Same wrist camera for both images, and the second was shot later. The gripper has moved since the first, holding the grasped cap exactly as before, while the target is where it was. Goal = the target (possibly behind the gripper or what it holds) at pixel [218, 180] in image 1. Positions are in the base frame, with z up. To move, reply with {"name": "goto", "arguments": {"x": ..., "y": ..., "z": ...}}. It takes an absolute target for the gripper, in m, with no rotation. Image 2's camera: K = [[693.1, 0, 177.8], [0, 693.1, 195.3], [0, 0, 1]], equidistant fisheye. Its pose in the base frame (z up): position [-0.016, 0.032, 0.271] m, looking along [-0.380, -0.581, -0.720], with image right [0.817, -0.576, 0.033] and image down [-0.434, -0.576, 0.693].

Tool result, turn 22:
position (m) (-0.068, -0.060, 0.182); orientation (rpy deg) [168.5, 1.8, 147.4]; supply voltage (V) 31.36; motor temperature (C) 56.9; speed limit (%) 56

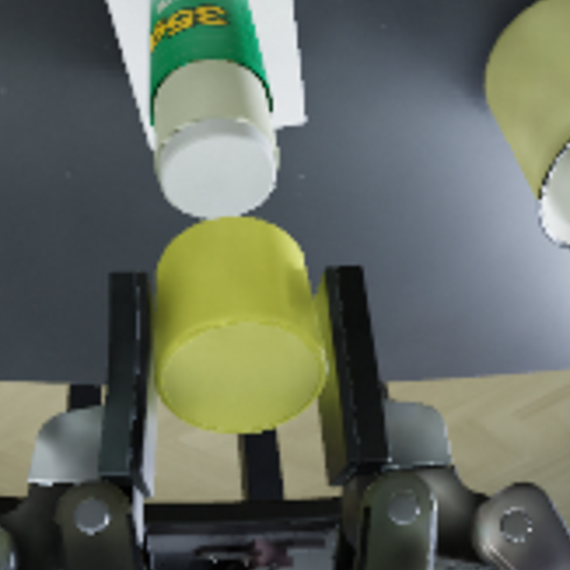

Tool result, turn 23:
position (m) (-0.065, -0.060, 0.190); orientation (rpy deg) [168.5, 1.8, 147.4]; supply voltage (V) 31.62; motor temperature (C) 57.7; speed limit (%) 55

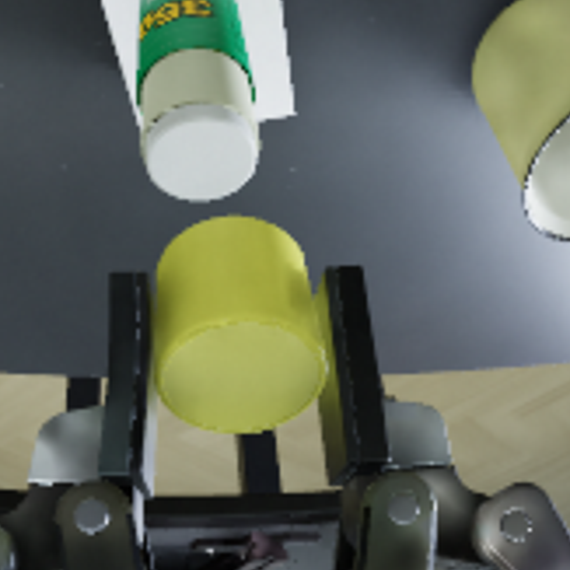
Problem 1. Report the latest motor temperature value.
57.7 C
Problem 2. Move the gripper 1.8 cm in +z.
{"name": "goto", "arguments": {"x": -0.065, "y": -0.060, "z": 0.208}}
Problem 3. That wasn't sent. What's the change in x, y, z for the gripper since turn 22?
(0.003, 0.000, 0.008)
